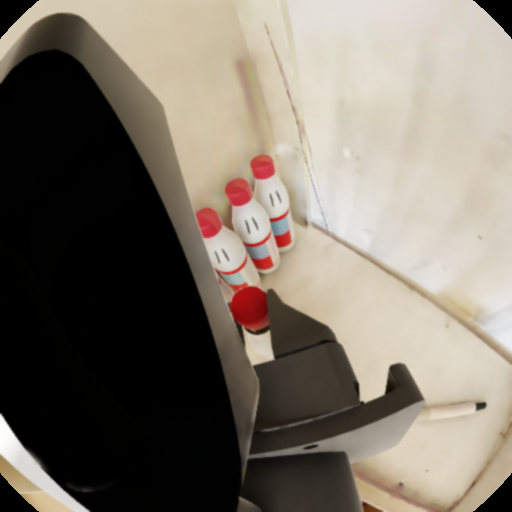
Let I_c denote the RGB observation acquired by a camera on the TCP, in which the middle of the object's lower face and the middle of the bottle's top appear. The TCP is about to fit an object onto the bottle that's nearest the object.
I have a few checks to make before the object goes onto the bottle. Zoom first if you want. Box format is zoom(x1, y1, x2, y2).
zoom(190, 260, 290, 360)
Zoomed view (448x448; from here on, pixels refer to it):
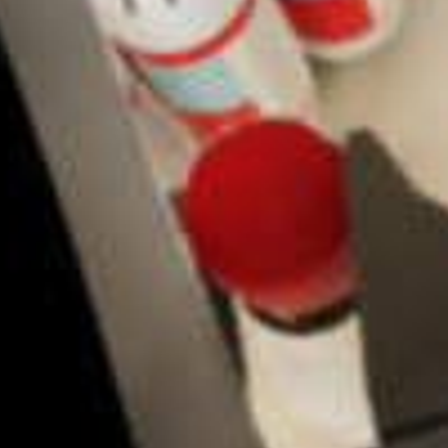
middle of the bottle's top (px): [304, 263]
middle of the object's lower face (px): [293, 227]
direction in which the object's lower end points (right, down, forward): [0.28, 0.47, 0.84]
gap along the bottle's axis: 3 mm
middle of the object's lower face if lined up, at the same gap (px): [299, 258]
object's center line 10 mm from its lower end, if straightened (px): [275, 206]
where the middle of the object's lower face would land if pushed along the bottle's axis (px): [297, 233]
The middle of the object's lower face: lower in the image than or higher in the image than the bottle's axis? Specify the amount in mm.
higher, 5 mm
